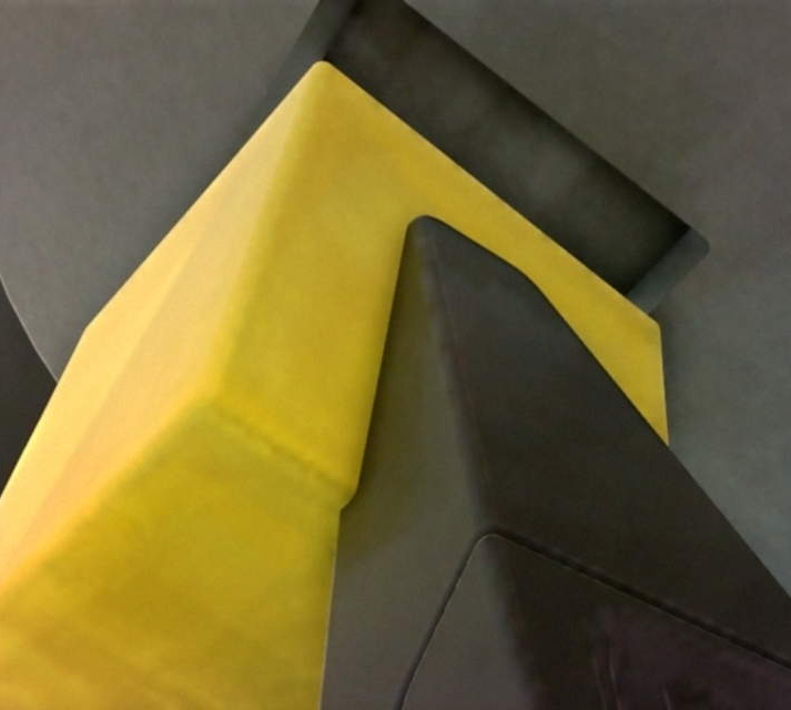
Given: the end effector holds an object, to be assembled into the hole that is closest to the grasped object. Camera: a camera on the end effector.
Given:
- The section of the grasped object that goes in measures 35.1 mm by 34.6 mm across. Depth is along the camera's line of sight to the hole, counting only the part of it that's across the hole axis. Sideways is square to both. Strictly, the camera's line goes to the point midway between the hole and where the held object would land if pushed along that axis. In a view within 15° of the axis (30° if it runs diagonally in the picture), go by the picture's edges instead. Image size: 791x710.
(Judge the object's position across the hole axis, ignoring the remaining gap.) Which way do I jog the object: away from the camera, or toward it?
toward
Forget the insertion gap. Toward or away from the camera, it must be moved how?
Toward the camera
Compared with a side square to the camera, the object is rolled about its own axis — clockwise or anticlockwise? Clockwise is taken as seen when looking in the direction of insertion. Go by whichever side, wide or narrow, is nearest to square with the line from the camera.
clockwise
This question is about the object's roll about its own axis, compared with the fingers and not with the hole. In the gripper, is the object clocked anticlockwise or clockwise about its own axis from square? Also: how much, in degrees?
anticlockwise, 1°
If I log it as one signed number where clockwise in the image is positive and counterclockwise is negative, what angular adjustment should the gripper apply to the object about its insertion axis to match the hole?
-9°
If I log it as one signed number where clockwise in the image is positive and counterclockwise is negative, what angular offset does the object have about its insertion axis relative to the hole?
9°
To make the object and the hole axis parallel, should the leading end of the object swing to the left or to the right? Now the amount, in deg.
right, 16°
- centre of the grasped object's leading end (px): (362, 323)
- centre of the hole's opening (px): (412, 259)
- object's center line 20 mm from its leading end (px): (322, 505)
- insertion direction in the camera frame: [0.36, -0.51, 0.78]
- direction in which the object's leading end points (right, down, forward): [0.12, -0.66, 0.74]
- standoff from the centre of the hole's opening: 8.9 mm
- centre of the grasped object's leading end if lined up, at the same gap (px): (374, 307)
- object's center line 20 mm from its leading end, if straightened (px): (253, 463)
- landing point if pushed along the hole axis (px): (401, 275)
